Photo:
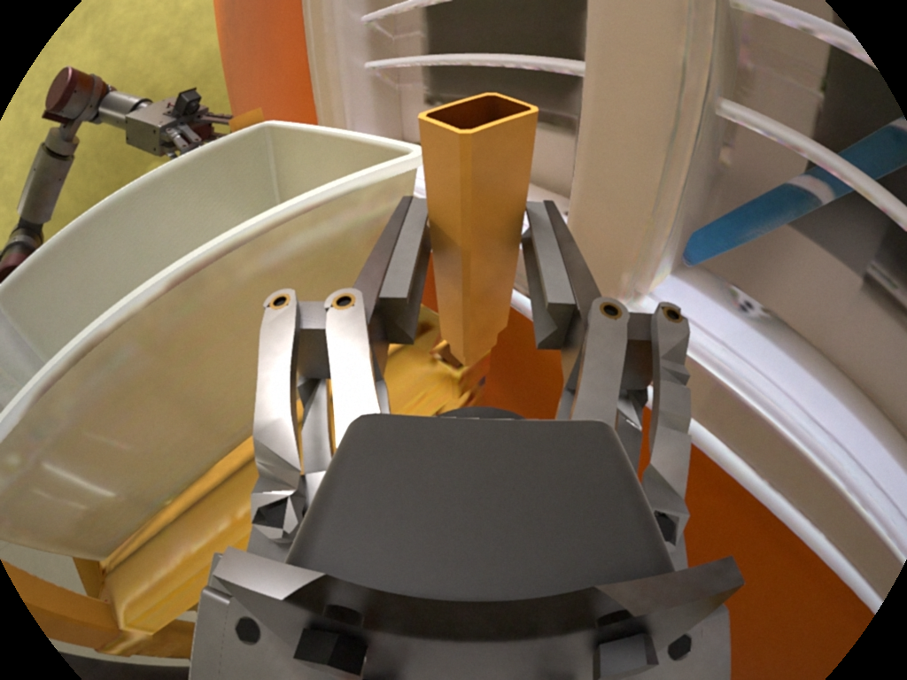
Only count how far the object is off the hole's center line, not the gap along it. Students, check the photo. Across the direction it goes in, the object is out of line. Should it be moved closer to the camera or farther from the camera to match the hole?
Farther

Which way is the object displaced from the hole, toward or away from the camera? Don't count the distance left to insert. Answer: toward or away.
toward

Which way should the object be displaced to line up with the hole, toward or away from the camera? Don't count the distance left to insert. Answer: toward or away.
away

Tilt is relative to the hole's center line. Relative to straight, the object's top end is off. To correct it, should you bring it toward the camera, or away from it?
away

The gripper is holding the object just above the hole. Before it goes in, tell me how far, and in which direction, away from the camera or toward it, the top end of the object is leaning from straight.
13.3 degrees, toward the camera

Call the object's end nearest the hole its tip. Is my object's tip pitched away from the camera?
Yes.

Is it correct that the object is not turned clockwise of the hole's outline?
No

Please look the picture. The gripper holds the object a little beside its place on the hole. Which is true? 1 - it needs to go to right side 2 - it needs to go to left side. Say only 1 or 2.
2
